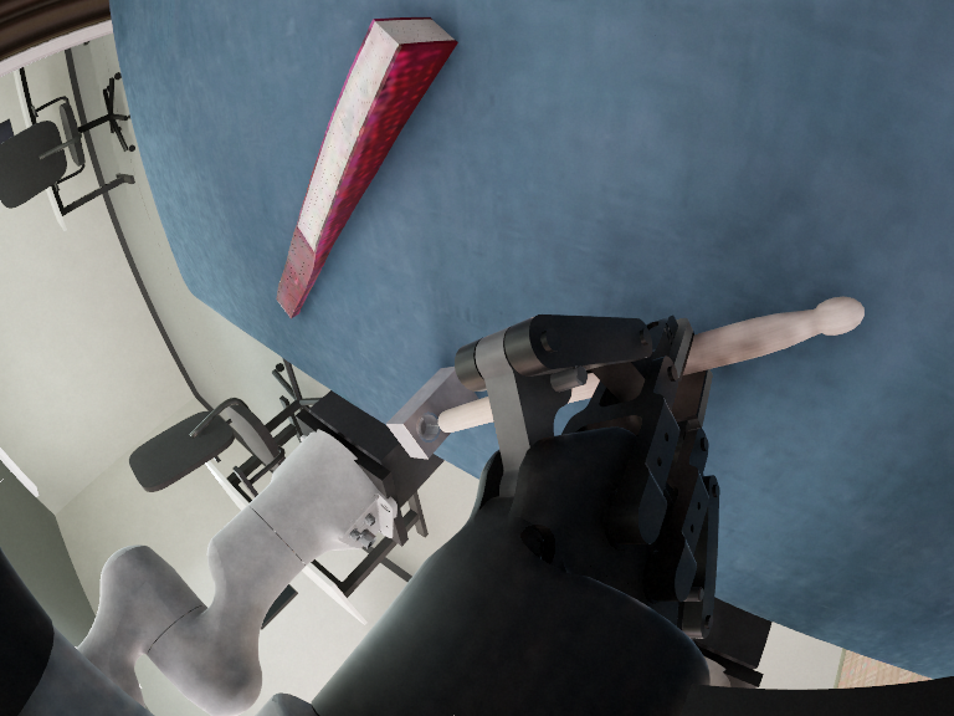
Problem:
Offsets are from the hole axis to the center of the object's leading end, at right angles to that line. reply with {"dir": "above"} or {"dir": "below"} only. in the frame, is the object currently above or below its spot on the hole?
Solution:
{"dir": "above"}
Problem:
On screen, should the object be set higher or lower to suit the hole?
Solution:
lower
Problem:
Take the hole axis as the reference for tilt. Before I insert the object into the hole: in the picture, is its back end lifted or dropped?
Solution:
Lifted
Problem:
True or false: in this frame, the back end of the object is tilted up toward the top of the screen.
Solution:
True
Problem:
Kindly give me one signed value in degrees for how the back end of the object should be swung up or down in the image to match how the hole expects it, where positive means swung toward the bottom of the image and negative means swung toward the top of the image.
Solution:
+8°
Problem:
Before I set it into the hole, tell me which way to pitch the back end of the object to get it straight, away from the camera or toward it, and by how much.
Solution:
Away from the camera by 3°
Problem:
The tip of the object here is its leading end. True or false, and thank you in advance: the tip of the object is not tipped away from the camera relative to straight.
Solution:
False
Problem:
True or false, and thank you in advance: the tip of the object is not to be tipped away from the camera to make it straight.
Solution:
True
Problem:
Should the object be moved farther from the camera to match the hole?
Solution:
No
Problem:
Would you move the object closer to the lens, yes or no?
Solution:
Yes
